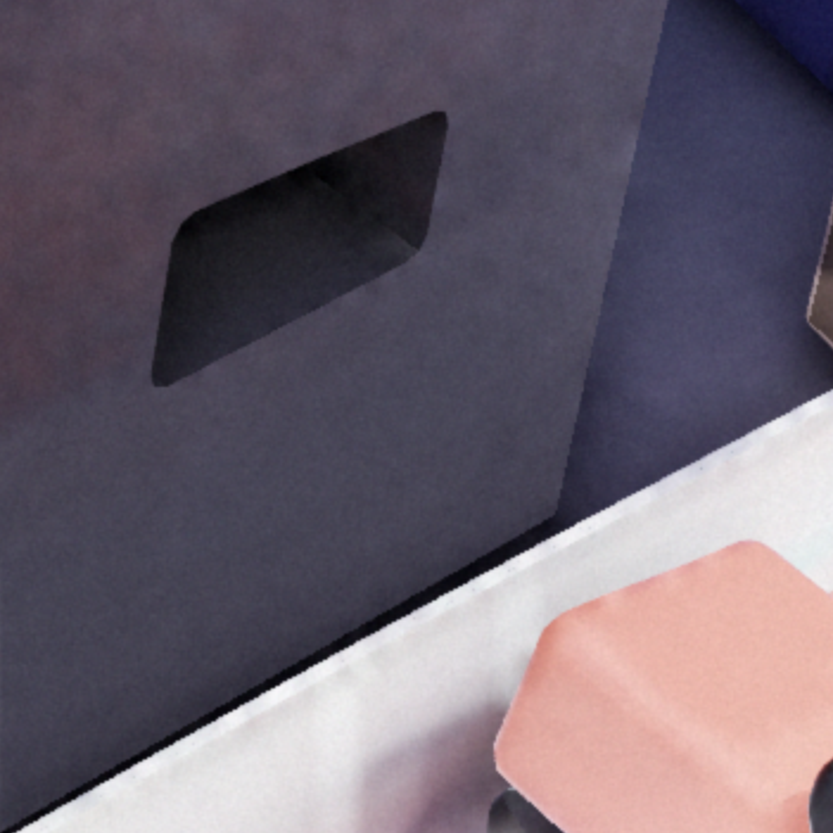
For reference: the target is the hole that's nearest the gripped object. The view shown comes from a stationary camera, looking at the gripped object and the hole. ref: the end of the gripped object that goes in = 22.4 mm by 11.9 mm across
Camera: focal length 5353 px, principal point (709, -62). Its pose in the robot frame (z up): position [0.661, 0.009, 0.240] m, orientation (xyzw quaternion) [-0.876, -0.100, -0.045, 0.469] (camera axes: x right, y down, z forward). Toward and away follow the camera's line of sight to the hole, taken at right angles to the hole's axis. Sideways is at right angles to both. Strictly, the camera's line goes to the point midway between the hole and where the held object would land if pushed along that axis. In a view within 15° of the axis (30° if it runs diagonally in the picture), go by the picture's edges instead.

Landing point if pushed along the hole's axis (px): (256, 361)
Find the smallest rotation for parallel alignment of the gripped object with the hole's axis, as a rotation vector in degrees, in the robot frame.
[-2, -3, -2]
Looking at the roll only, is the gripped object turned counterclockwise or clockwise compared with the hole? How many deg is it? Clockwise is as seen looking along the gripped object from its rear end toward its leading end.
Clockwise, 11 degrees
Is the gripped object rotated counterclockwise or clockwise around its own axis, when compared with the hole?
Clockwise
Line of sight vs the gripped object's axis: 69 degrees
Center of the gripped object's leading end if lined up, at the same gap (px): (672, 510)
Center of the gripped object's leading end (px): (619, 636)
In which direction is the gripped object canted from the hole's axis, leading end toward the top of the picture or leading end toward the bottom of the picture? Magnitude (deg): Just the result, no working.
Up, 1 degree
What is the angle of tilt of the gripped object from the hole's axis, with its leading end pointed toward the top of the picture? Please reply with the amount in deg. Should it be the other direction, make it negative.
1
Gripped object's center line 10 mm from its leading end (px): (746, 735)
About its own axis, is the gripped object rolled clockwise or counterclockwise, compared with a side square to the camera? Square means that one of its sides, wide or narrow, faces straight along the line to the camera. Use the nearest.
Counterclockwise
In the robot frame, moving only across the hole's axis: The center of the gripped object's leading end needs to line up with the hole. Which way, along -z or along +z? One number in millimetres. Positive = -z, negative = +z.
-8.5
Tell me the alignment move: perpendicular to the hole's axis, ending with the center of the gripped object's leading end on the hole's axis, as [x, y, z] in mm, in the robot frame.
[1.4, 2.1, 8.5]
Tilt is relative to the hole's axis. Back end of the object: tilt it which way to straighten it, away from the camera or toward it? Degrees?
Toward the camera, 4°
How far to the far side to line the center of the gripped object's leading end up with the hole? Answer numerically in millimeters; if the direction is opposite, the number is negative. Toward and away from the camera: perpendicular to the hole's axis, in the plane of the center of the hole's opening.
-4.4
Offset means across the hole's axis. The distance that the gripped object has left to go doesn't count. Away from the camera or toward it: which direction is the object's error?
Away from the camera.
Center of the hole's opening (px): (303, 239)
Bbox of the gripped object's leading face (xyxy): [486, 530, 744, 757]
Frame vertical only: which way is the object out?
Toward the bottom
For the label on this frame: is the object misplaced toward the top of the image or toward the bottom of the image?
Bottom
